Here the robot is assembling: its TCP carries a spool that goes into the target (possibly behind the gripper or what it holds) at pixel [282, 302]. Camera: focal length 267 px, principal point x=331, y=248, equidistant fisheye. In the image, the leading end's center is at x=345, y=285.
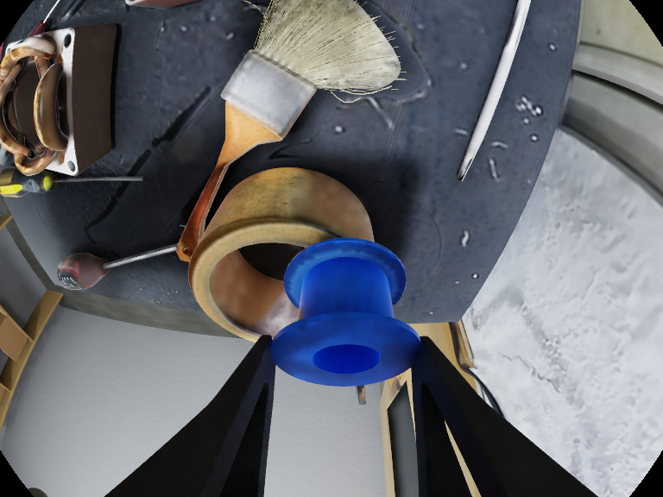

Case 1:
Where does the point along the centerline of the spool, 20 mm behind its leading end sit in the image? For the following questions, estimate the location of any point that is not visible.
x=346, y=326
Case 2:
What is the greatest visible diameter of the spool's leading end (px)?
121
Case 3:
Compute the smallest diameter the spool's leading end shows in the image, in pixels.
83
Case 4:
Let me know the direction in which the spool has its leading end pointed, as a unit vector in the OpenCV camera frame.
[0.01, -0.64, 0.77]
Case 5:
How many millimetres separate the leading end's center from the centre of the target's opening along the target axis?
12.0 mm
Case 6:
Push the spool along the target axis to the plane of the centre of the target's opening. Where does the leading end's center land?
x=344, y=265
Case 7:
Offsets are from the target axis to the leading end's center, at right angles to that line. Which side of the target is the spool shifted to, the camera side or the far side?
The camera side, 30.3 mm.
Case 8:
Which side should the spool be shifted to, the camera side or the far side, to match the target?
The far side, 30.3 mm.
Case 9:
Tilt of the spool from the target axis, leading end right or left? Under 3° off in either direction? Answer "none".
none
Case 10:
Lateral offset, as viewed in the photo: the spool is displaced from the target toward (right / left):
Right
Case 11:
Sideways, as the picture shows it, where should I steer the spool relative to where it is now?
Further left
